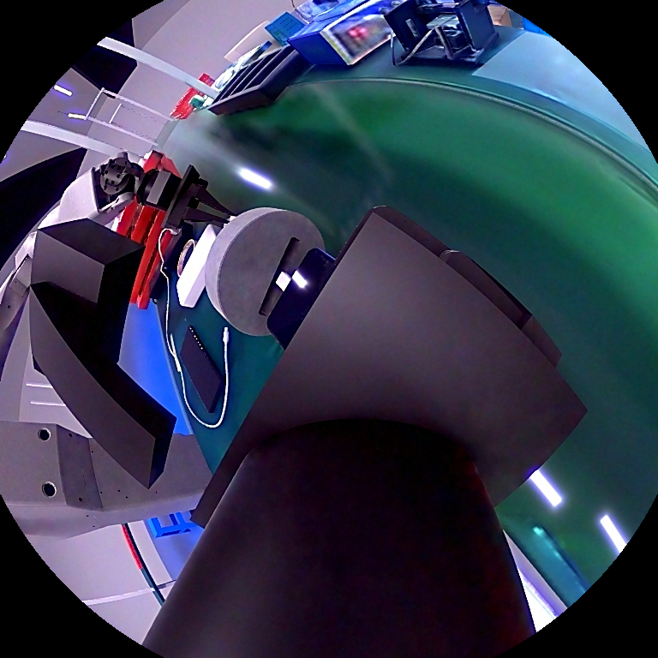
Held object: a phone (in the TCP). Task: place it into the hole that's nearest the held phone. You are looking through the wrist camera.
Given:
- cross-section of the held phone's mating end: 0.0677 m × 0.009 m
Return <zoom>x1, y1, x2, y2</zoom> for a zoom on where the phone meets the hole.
<zoom>210, 190, 360, 340</zoom>
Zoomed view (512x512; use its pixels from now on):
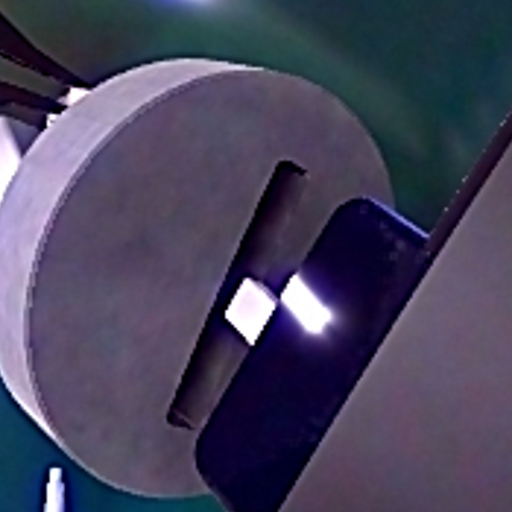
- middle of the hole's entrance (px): [236, 296]
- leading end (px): [242, 298]
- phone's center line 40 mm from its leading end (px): [328, 385]
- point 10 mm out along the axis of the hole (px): [260, 309]
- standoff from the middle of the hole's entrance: 2 mm
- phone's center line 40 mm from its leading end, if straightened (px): [353, 357]
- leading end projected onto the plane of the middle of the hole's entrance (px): [236, 295]
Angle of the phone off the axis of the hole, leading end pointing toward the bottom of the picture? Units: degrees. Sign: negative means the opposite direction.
-11
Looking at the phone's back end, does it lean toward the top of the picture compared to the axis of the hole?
no
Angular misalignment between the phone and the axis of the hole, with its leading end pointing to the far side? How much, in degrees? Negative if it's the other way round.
3
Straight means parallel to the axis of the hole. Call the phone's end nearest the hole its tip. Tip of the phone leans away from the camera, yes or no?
Yes
